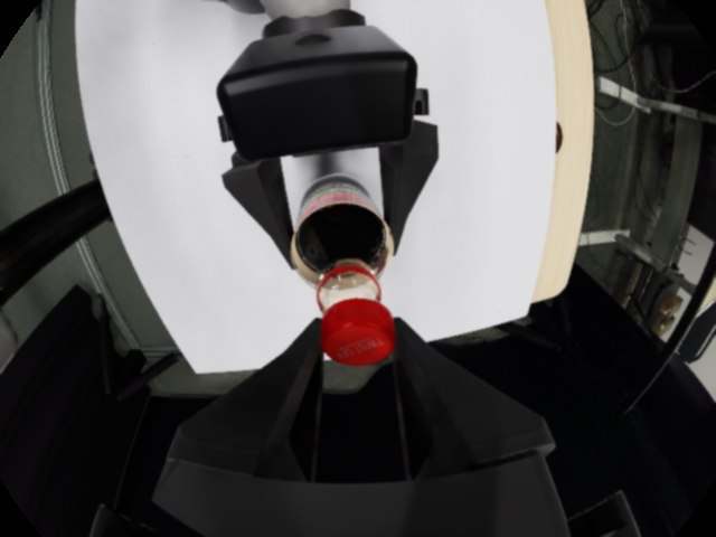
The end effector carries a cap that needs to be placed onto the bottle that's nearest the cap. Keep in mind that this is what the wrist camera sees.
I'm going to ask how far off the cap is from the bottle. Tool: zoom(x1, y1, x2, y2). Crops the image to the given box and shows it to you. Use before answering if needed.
zoom(300, 260, 420, 380)
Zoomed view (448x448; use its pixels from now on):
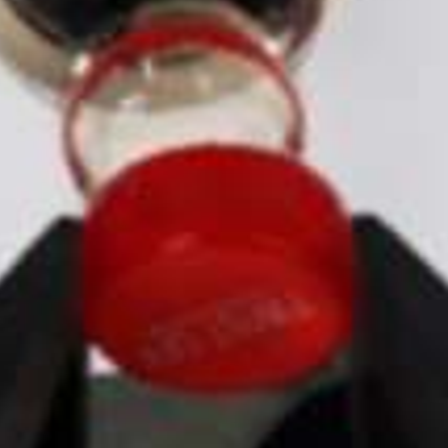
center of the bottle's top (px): (193, 201)
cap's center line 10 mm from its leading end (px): (217, 307)
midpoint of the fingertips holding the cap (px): (216, 258)
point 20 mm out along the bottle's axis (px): (213, 323)
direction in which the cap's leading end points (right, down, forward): [-0.02, -0.61, 0.79]
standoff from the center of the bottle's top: 6.6 mm
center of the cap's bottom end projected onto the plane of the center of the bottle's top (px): (209, 199)
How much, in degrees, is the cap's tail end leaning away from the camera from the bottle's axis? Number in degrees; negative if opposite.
7
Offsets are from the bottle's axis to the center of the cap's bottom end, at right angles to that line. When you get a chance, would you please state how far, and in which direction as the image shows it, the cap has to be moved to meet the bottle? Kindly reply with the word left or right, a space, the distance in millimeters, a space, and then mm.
left 1.9 mm
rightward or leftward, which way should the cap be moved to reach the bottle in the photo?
leftward
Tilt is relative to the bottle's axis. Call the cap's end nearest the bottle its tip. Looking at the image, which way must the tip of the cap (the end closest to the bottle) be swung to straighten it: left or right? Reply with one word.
left
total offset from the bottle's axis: 1.9 mm
